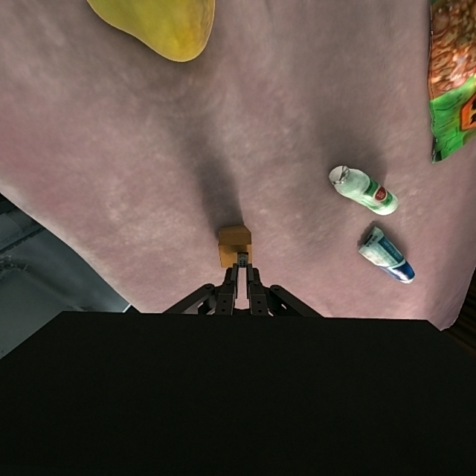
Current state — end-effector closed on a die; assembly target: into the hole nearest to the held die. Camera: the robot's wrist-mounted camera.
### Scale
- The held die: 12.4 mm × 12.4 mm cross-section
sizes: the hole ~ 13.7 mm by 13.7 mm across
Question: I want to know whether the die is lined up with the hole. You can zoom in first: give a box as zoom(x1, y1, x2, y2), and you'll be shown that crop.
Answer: zoom(200, 220, 300, 320)
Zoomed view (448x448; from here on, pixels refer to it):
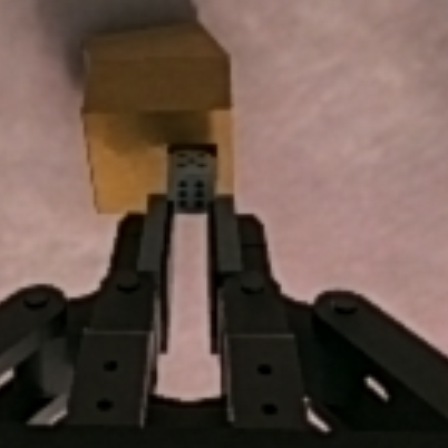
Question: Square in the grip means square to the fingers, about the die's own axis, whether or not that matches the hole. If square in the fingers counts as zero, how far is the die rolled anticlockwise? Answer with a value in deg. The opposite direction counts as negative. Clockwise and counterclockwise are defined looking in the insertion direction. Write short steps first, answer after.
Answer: Across its leading end, its midline runs from x=168, y=170 to x=215, y=172
Square in the fingers, that would run from x=168, y=171 to x=215, y=171
So it's rolled about 1° clockwise
Final answer: -1
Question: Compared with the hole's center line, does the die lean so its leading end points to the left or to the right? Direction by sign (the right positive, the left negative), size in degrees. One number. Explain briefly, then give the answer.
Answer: Leading end at x=191, y=171
10 mm back along its center line: x=191, y=189
If it were straight, that would be at x=191, y=198
The difference has a component of 0.4 px to the left
At about 3.96 px/mm, that's 0.4 / 3.96 = 0.1 mm
Its rear end leans asin(0.1 / 10) = 1° that way, so its leading end points to the right
Final answer: 1
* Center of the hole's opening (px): x=192, y=162
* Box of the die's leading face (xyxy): [168, 149, 216, 193]
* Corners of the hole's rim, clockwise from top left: x=165, y=143, x=217, y=141, x=218, y=180, x=168, y=181
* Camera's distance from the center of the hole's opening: 21.6 cm
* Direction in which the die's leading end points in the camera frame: [0.04, -0.35, 0.94]
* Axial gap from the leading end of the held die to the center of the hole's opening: 3.5 mm
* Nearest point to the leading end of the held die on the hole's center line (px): x=192, y=171
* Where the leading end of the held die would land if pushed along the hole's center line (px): x=191, y=162
